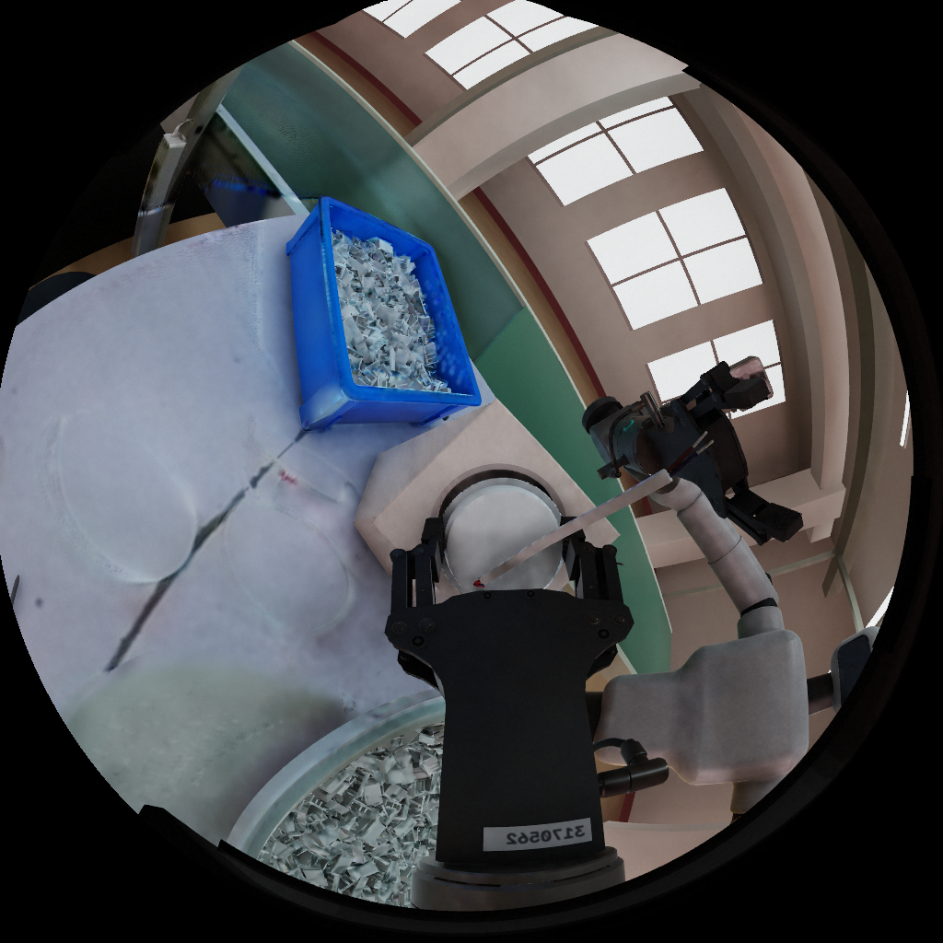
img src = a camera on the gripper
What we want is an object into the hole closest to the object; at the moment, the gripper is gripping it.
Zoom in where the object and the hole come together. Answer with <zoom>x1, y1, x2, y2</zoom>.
<zoom>280, 360, 720, 800</zoom>
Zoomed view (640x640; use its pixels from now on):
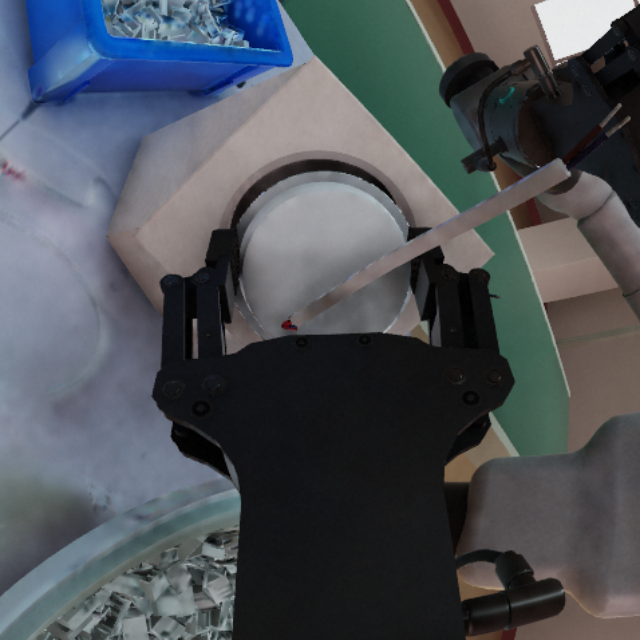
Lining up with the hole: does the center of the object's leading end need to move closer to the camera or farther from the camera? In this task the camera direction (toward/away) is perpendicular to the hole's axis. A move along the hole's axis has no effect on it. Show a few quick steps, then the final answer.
Leading end at (323, 266), hole at (317, 252)
Gap along the axis ≈ 8.7 mm
Pushed straight in, it lands at (322, 259)
Its miss has a component of 7.5 px farther from the camera
Scale that way ≈ 2.35 px/mm
Offset = 7.5 / 2.35 = 3.2 mm
Final answer: closer
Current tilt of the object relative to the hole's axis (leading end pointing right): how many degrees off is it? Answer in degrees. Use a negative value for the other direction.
-3
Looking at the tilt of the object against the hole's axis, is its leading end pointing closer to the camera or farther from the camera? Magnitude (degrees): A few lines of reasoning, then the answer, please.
If it were straight, the object would be seen about 19° from end-on
It's seen about 9° from end-on
Its tail end leans 19 - 9 = 10° closer to the camera, so its leading end points farther from the camera
Final answer: 10° farther
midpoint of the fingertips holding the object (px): (323, 241)
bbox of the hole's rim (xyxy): [224, 158, 410, 336]
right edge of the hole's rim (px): (410, 240)
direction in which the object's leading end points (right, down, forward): [0.01, 0.08, 1.00]
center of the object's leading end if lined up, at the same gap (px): (318, 259)
